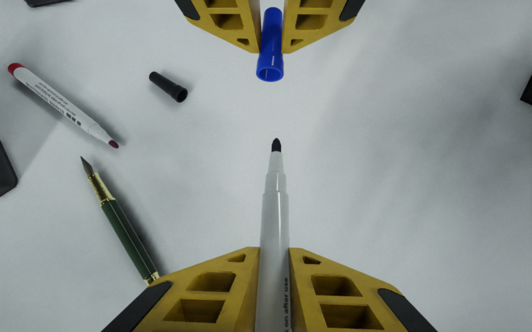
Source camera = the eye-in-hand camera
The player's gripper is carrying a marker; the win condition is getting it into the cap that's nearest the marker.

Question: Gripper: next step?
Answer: Swing the marker's rear end 16 deg to the far side, pivoting on its leading end. Move the marker 0.49 cm left and 0.23 cm to the near side. Then guide it straight in.
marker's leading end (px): (276, 138)
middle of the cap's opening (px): (269, 74)
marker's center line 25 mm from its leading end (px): (275, 186)
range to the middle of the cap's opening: 12.8 cm
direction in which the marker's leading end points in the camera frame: [0.04, -0.89, 0.45]
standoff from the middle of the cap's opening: 3.20 cm
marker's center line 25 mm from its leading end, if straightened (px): (273, 190)
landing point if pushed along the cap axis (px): (279, 77)
